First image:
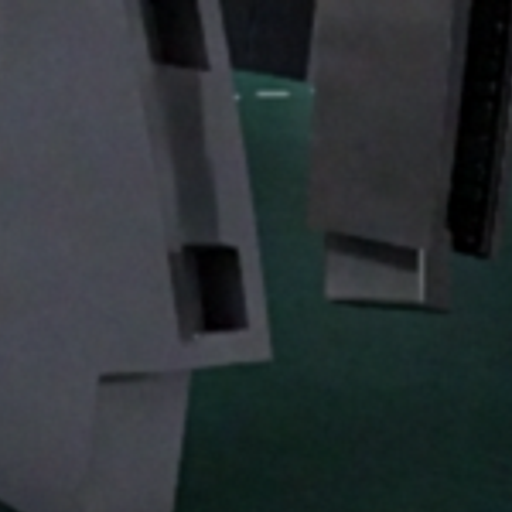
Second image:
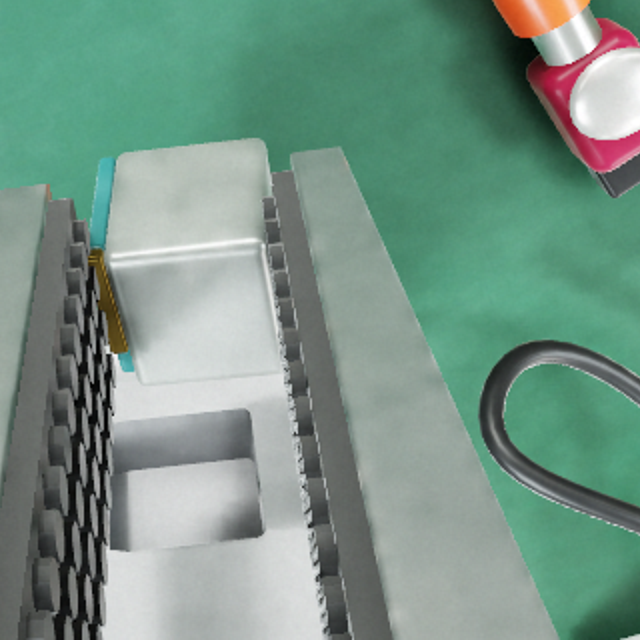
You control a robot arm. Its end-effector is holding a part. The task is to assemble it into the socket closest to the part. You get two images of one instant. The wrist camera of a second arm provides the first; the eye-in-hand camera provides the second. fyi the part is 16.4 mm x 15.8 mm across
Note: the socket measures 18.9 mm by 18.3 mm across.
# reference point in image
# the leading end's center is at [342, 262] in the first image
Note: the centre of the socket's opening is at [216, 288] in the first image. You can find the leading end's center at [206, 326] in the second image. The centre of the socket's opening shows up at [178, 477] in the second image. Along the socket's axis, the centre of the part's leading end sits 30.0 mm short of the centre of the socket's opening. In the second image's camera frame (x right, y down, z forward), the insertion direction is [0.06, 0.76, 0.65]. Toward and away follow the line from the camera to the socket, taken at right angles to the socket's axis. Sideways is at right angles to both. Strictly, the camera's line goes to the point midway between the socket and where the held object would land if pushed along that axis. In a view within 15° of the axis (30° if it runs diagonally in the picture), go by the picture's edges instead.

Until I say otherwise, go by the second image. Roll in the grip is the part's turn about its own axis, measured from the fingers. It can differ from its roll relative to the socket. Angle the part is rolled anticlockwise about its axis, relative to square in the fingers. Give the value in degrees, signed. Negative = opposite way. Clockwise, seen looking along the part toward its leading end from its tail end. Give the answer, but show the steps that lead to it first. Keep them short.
Across its leading end, its midline runs from [126, 333] to [288, 317]
Square in the fingers, that would run from [126, 338] to [287, 313]
So it's rolled about 5° clockwise
Answer: -5

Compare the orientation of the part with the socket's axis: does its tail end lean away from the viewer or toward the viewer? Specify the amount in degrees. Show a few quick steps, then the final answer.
If it were straight, the part would be seen about 42° from end-on
It's seen about 45° from end-on
Its tail end leans 45 - 42 = 3° away from the viewer, so its leading end points toward the viewer
Answer: away, 3°

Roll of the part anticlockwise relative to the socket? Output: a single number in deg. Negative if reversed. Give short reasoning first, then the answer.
Across its leading end, its midline runs from [126, 333] to [288, 317]
Matched to the socket, that would run from [126, 339] to [287, 312]
So it's rolled about 5° clockwise
Answer: -5

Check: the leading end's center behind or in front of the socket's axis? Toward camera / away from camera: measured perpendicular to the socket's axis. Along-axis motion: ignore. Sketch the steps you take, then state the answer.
The second image: leading end at [206, 326], socket at [178, 477]
The first image: leading end at [342, 262], socket at [216, 288]
Let g be the gap along the axis, d the offset away from the second image's camera, and s the offset to the right in the second image
s ≈ 5.1 mm
In the second image it looks 14.1 mm out along the axis: 0.58 g + 0.81 d - 0.02 s = 14.1
In the first image it looks 22.0 mm out along the axis: 0.83 g + 0.01 d - 0.56 s = 22.0
Solving: g = 30.0 mm, d = -3.9 mm
Answer: in front

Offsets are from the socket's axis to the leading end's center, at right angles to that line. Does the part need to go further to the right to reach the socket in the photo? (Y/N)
N

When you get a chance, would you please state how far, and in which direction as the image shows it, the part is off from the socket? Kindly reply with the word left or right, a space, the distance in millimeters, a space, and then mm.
right 5.1 mm

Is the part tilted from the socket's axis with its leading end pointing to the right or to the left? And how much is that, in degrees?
right, 5°

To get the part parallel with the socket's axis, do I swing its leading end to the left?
yes
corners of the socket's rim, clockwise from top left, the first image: [180, 243], [238, 244], [249, 331], [193, 335]
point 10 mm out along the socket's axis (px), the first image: [262, 286]
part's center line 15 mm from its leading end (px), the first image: [425, 266]
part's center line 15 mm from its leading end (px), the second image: [181, 212]
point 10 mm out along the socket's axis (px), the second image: [170, 425]
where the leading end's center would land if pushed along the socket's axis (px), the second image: [225, 499]
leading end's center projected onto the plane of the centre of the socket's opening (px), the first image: [198, 270]

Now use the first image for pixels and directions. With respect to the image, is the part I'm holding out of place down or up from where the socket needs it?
up

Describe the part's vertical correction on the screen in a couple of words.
Move it down

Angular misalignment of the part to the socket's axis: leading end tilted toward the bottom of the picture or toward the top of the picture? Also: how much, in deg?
up, 3°
